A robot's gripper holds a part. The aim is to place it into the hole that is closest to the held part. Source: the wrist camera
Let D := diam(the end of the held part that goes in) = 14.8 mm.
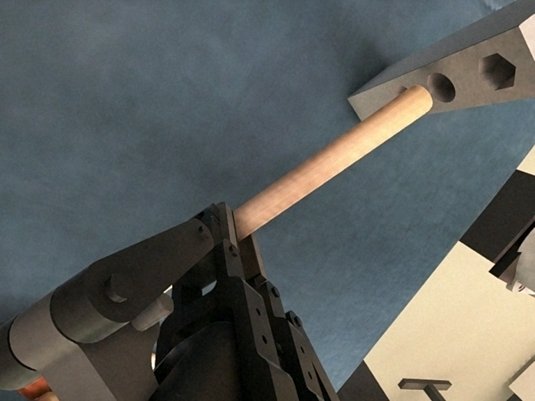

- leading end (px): (423, 96)
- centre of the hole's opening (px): (440, 88)
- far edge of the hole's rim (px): (431, 94)
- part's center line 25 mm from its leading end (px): (380, 126)
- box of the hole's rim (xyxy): [427, 72, 455, 102]
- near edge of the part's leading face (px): (430, 91)
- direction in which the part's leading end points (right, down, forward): [0.82, -0.57, -0.09]
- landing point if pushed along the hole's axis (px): (441, 82)
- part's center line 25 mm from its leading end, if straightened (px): (382, 127)

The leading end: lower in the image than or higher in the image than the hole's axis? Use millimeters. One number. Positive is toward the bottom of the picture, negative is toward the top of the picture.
-1.9

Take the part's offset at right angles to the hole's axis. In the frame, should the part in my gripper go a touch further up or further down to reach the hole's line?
down

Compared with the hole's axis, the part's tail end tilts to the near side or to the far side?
far side

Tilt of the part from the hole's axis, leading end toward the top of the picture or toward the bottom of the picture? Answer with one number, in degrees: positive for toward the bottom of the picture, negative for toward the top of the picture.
2.2

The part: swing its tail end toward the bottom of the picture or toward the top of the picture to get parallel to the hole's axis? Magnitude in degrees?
down, 2.2°

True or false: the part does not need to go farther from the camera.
False

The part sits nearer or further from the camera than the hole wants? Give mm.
Nearer, 3.0 mm.
